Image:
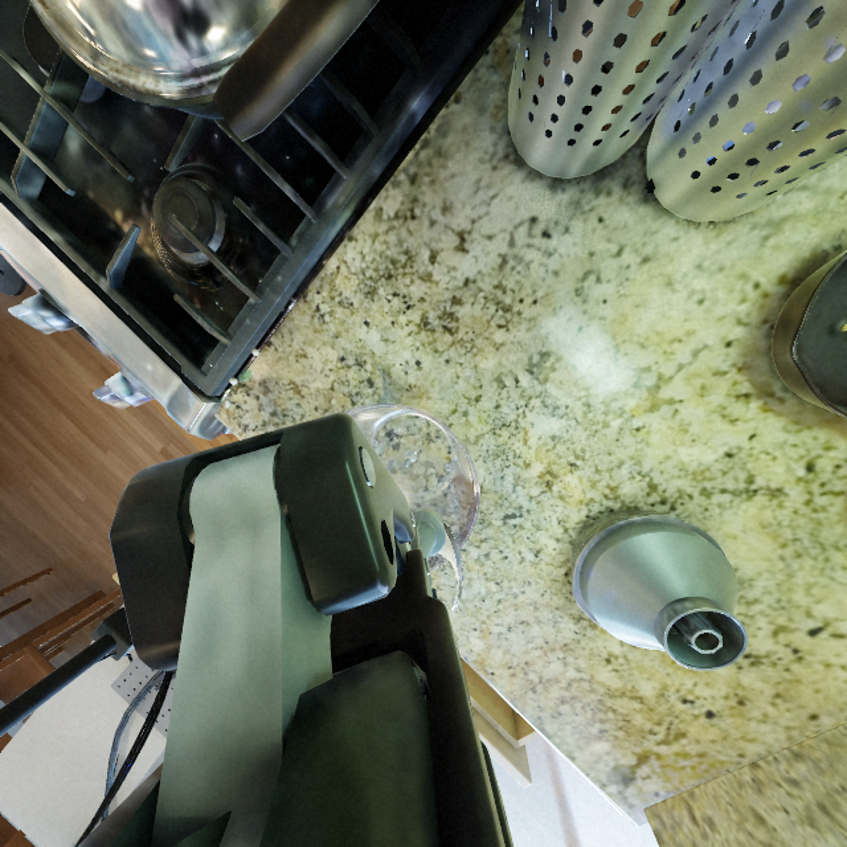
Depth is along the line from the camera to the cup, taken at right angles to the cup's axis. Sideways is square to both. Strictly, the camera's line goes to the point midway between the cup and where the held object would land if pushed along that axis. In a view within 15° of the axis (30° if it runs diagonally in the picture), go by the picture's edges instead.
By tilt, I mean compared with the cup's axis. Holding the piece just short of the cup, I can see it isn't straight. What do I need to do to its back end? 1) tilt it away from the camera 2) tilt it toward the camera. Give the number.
1
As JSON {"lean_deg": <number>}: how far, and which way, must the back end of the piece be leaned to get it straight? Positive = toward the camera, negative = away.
{"lean_deg": -5}
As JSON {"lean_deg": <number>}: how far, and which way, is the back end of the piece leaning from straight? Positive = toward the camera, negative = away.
{"lean_deg": 5}
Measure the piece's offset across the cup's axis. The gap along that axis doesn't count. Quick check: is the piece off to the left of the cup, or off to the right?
It's off to the right.
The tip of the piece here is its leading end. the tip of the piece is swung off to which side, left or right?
right
